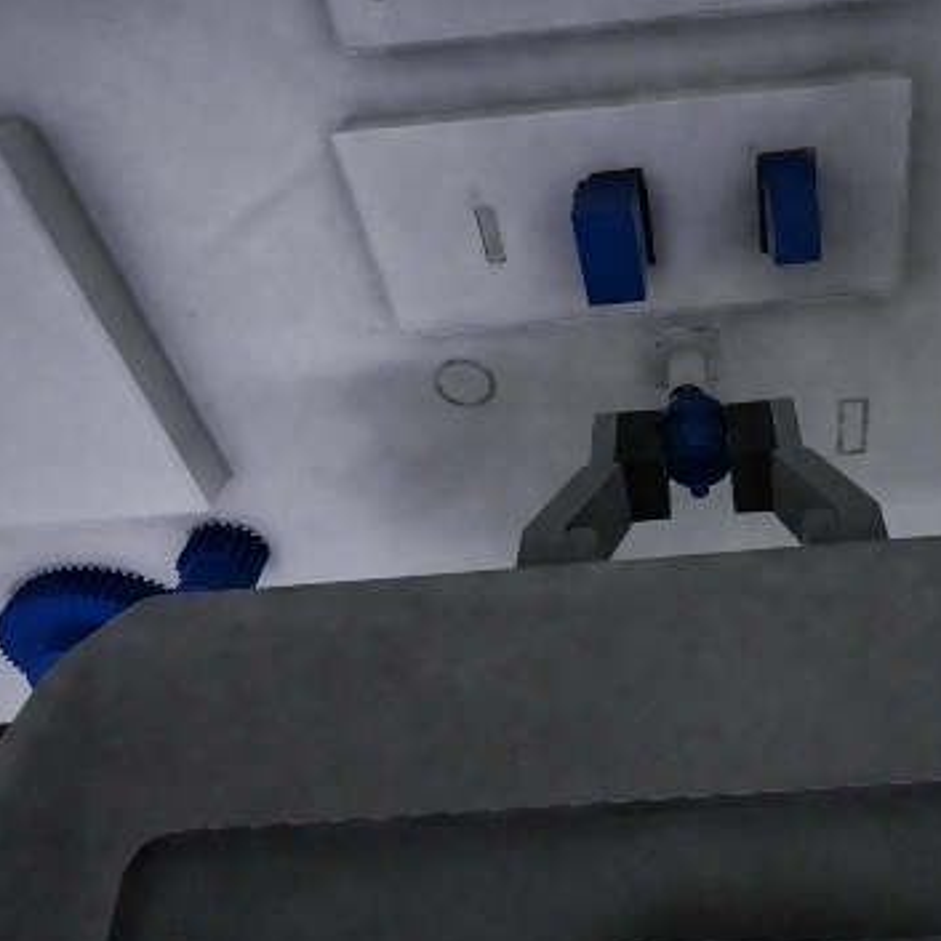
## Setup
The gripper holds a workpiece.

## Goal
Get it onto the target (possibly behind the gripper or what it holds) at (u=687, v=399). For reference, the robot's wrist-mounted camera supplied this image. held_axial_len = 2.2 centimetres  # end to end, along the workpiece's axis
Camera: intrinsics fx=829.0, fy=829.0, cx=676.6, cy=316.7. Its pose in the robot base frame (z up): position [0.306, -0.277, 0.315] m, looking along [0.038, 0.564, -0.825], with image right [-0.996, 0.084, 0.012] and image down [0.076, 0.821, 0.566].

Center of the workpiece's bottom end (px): (695, 417)
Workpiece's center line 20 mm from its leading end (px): (699, 485)
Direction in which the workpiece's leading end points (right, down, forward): [-0.02, -0.58, 0.81]
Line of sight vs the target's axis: 40°
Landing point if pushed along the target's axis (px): (693, 384)
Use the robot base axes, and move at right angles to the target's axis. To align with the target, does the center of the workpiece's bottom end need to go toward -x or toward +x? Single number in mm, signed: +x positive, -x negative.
2
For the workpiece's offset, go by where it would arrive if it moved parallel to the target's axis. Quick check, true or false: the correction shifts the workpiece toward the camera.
False
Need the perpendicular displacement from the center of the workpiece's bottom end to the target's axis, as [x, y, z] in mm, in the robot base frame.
[1.9, 4.3, 0.0]
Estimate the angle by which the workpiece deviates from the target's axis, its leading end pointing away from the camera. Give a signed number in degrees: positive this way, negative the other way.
-1
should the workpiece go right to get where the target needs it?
no
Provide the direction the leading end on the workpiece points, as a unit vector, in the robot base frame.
[0.01, -0.02, -1.00]
